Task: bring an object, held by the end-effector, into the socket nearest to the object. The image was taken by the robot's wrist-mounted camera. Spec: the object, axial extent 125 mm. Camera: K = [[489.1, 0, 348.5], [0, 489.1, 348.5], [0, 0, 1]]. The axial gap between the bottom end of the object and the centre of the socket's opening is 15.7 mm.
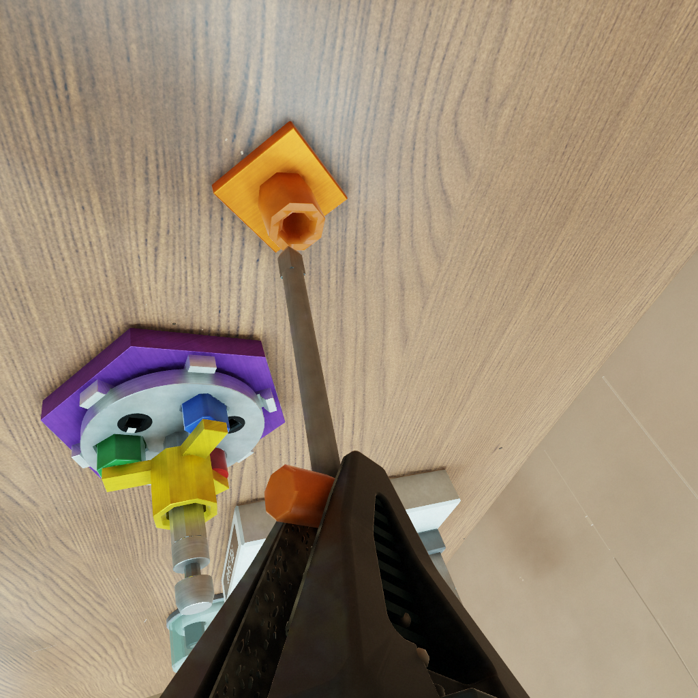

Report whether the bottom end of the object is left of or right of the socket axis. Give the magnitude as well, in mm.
7.8 mm left

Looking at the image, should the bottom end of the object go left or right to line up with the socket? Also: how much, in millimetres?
7.8 mm right

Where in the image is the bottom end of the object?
[289, 253]

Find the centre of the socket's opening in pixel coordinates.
[297, 227]

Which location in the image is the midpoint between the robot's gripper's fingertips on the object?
[340, 475]

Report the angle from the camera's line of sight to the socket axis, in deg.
36.3

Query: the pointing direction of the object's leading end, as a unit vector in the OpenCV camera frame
[-0.19, -0.75, 0.63]

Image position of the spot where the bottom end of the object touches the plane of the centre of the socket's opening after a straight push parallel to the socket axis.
[281, 232]

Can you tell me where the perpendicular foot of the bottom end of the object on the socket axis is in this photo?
[305, 247]
